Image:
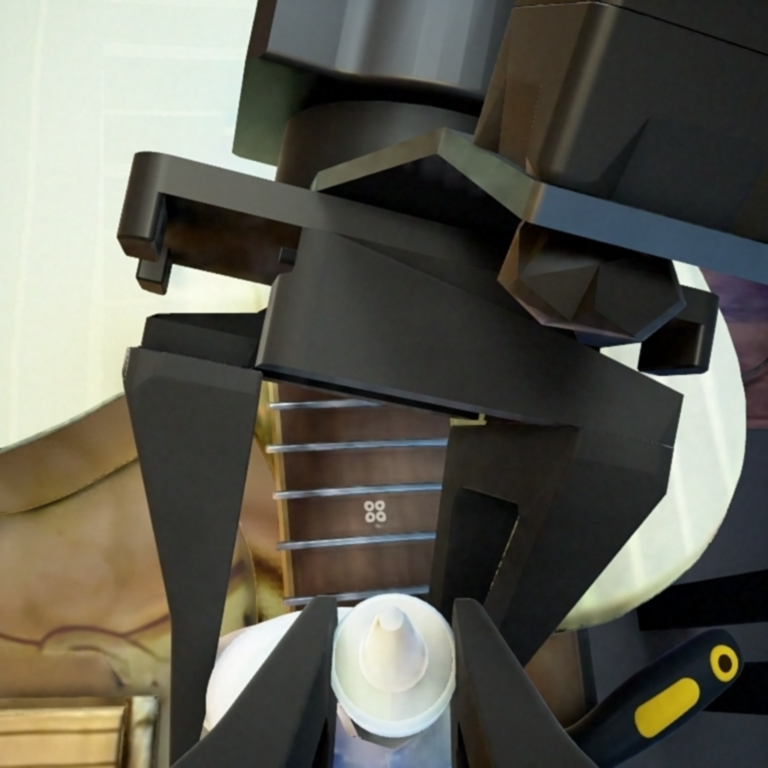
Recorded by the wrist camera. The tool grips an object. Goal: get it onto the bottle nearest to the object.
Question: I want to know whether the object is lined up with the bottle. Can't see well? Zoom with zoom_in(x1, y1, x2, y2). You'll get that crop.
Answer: zoom_in(170, 358, 580, 768)
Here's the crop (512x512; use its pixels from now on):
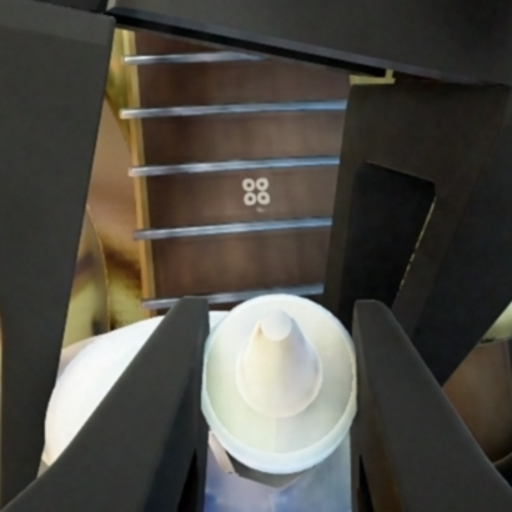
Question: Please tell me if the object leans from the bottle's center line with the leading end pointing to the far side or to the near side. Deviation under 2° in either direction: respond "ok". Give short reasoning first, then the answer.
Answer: Leading end at (280, 391)
30 mm back along its center line: (276, 337)
If it were straight, that would be at (380, 389)
The difference has a component of 99.5 px to the near side
At about 11.72 px/mm, that's 99.5 / 11.72 = 8.5 mm
Its back end leans asin(8.5 / 30) = 16° that way, so its leading end points to the far side
So: far side
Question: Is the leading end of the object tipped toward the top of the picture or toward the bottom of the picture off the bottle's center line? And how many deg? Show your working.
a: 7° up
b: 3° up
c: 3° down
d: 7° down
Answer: Leading end at (280, 391)
30 mm back along its center line: (276, 337)
If it were straight, that would be at (380, 389)
The difference has a component of 46.8 px toward the top of the picture
At about 12.91 px/mm, that's 46.8 / 12.91 = 3.6 mm
Its back end leans asin(3.6 / 30) = 7° that way, so its leading end points toward the bottom of the picture
So: d
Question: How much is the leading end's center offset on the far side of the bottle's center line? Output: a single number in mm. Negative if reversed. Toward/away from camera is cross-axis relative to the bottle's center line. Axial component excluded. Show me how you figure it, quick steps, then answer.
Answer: Leading end at (280, 391), bottle at (273, 426)
Gap along the axis ≈ 3.9 mm
Pushed straight on, it lands at (270, 391)
Its miss has a component of 4.4 px to the near side
Scale that way ≈ 8.74 px/mm
Offset = 4.4 / 8.74 = 0.5 mm
So: -0.5
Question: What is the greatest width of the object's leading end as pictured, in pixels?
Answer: 160
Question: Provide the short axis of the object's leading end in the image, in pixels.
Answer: 152
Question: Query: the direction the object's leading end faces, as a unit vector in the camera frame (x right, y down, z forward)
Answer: [0.02, 0.45, 0.89]
